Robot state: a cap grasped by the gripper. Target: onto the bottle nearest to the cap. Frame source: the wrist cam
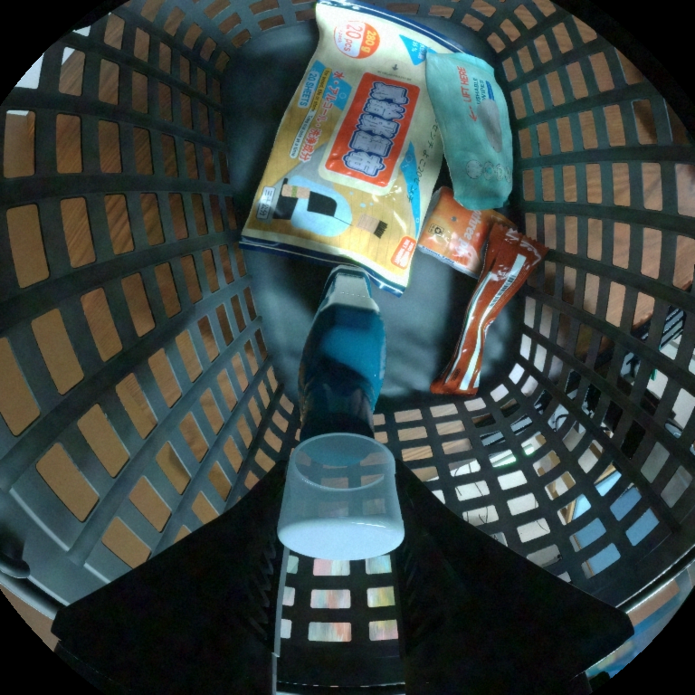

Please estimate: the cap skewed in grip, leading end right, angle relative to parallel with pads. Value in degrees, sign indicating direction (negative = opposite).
1

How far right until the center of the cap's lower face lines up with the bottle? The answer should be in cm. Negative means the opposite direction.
-0.2

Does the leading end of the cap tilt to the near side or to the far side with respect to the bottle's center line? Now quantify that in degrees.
near side, 7 degrees

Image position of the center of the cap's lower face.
(342,465)

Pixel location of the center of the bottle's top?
(336,444)

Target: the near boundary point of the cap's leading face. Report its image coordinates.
(343,431)

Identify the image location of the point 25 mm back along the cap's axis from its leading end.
(340,538)

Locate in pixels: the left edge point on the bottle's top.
(299,442)

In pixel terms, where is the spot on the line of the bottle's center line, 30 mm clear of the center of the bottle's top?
(333,519)

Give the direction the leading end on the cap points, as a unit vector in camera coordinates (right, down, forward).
[0.01, -0.53, 0.85]

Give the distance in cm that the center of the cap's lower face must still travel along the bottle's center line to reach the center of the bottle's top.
1.0 cm

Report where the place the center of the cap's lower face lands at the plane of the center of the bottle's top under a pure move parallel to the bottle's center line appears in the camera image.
(342,444)
